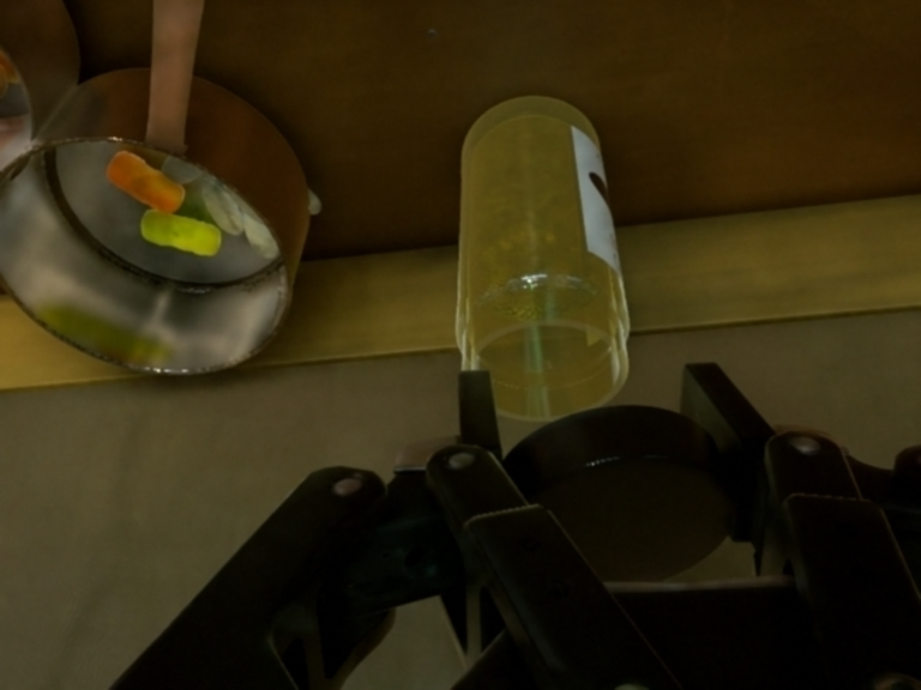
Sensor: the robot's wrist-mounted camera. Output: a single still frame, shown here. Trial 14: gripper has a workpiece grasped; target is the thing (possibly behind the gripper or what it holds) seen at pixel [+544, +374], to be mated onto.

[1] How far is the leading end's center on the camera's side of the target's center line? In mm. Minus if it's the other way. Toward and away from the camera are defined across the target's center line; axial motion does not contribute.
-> 7.5
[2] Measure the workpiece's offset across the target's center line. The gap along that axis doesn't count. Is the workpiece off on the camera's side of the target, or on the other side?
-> the camera's side
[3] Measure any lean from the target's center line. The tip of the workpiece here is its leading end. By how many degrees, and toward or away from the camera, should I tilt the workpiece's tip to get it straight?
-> 6 degrees, toward the camera.
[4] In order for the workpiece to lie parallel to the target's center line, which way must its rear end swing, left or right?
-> Left
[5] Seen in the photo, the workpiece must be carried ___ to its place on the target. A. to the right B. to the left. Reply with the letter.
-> B
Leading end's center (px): (604, 480)
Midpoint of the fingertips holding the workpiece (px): (584, 406)
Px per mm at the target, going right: 4.3
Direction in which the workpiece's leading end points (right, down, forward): [-0.06, -0.68, 0.73]
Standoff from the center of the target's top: 33.4 mm
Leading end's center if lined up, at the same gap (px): (553, 502)
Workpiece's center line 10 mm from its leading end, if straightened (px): (610, 527)
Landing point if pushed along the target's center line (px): (589, 349)
